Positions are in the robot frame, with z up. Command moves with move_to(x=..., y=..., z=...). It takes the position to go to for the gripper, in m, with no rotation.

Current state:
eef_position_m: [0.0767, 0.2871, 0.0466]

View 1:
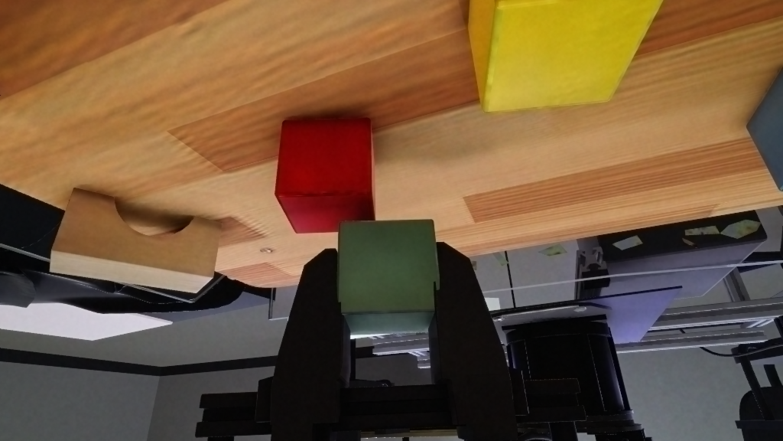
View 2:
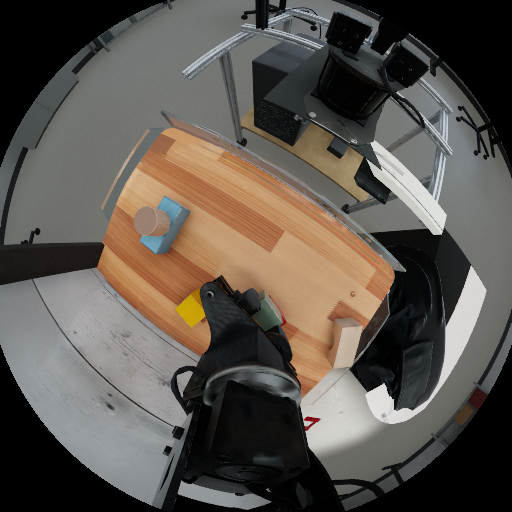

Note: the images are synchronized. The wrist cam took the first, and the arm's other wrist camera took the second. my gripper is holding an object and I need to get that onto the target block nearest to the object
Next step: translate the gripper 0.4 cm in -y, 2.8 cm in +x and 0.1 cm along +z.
move_to(x=0.1047, y=0.2831, z=0.0476)
